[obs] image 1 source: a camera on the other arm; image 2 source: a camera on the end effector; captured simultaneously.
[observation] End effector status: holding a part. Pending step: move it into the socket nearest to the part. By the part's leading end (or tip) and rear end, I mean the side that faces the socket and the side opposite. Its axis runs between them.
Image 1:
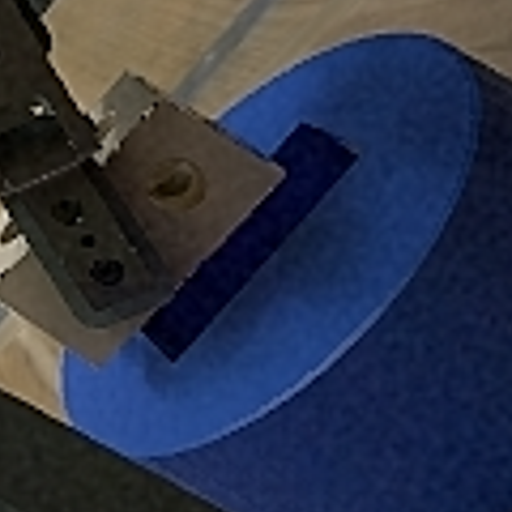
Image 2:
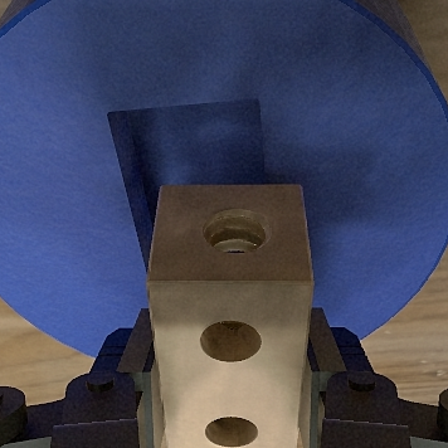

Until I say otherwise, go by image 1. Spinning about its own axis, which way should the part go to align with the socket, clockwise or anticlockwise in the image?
It should go anticlockwise.
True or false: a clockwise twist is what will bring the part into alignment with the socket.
False
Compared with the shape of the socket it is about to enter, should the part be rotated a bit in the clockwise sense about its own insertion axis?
No
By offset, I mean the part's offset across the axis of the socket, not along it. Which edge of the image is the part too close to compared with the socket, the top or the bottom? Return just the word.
bottom
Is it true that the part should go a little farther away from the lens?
Yes
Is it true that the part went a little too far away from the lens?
No
